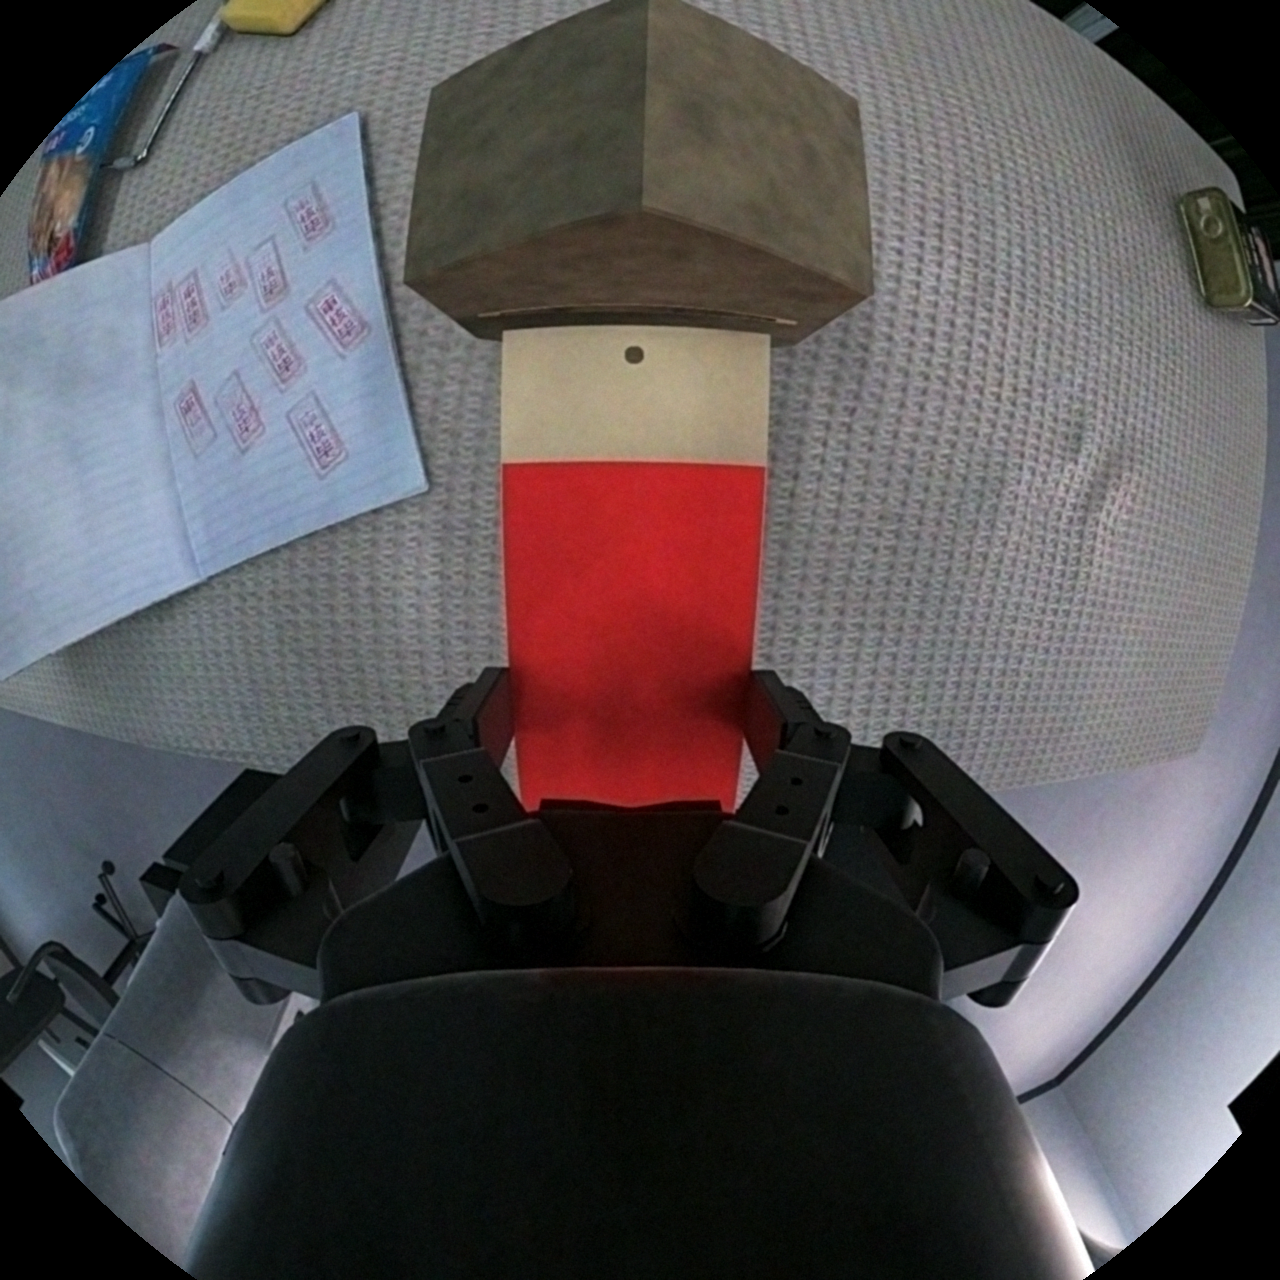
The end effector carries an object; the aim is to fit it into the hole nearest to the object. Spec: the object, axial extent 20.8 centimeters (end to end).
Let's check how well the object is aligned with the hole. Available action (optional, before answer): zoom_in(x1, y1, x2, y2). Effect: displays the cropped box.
zoom_in(190, 130, 890, 830)
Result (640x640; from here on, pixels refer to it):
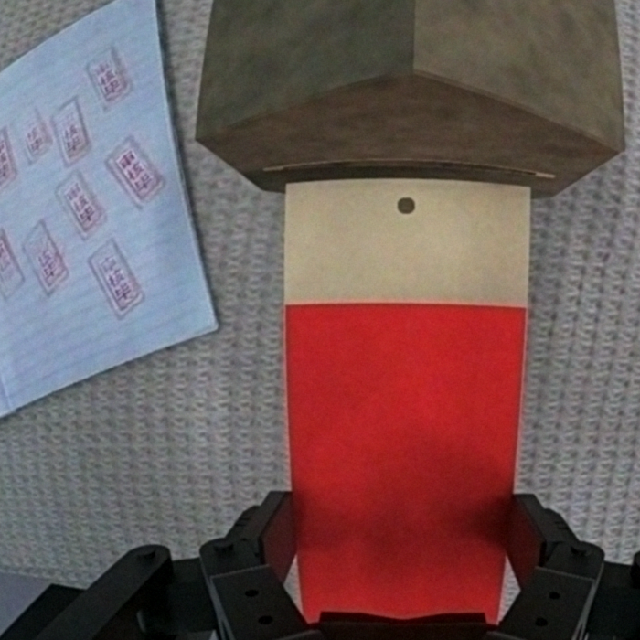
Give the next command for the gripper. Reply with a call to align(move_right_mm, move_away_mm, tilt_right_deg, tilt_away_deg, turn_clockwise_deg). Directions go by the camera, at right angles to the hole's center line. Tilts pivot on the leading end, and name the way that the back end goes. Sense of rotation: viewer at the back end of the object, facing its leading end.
align(0.1, 1.6, 0, 0, 0)
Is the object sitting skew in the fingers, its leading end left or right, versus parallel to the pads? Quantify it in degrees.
0°
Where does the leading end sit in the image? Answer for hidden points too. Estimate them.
(408, 178)
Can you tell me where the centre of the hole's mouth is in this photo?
(409, 163)
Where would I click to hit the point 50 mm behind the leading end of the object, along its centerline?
(404, 350)
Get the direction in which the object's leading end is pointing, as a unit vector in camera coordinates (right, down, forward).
[0.02, -0.95, -0.32]
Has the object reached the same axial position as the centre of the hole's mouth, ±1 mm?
no
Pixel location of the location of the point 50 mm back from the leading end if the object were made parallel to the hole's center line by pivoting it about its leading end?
(404, 350)
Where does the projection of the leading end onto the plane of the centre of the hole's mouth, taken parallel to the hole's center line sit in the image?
(409, 161)
